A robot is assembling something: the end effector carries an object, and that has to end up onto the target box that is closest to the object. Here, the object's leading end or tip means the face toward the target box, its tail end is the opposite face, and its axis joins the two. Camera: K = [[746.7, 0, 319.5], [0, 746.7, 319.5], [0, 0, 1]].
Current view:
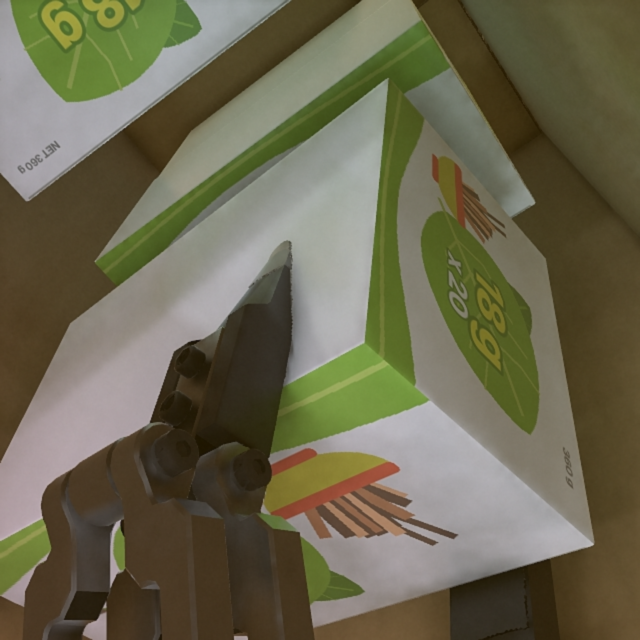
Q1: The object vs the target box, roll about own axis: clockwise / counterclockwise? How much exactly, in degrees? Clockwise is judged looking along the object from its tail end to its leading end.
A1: counterclockwise, 5°
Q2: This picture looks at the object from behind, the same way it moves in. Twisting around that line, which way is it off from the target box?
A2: Counterclockwise.
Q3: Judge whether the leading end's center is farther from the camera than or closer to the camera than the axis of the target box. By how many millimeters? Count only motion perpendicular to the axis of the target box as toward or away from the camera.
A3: farther, 6.8 mm
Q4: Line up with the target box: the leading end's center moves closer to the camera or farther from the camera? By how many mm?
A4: closer, 6.8 mm
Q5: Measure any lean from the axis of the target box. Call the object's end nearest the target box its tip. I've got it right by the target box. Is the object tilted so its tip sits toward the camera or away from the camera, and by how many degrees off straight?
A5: Tip toward the camera, 15°
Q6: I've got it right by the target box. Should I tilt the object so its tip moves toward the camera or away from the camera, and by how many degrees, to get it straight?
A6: Tip away from the camera, 15°
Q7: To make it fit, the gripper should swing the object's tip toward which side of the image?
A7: Left
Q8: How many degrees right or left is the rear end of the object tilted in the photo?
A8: 2° left.
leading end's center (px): [287, 291]
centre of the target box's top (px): [307, 234]
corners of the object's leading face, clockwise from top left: [70, 321], [389, 74], [546, 256], [224, 429]
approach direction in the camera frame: [0.04, -0.48, 0.87]
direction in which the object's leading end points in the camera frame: [0.11, -0.69, 0.72]
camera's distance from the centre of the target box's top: 26.1 cm
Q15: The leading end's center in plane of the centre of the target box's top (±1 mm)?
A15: no
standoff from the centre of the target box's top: 31.8 mm
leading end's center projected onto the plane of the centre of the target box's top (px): [295, 250]
